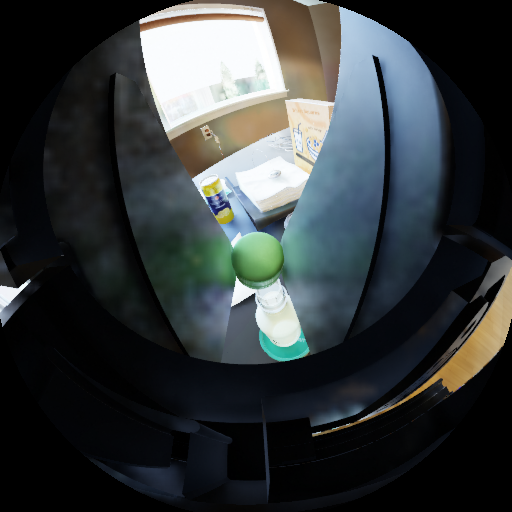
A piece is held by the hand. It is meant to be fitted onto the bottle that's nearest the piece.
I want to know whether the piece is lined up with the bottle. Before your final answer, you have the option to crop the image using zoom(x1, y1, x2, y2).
zoom(190, 210, 310, 330)
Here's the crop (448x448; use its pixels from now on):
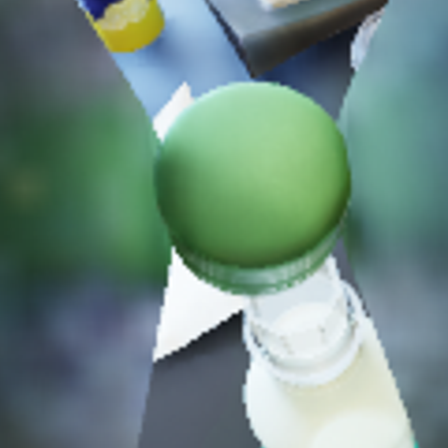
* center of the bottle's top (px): x=290, y=287
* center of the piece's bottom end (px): x=253, y=210
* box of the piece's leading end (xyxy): [166, 130, 341, 297]
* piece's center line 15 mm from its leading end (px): x=252, y=173
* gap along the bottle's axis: 37 mm
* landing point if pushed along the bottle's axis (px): x=294, y=313
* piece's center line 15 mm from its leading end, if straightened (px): x=228, y=147

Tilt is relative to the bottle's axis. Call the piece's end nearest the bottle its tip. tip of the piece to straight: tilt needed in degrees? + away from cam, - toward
-18°

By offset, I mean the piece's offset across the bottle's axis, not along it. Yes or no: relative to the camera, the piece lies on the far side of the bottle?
No

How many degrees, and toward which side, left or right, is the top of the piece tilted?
6 degrees, right

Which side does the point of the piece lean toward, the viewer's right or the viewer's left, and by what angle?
The viewer's left, 6°
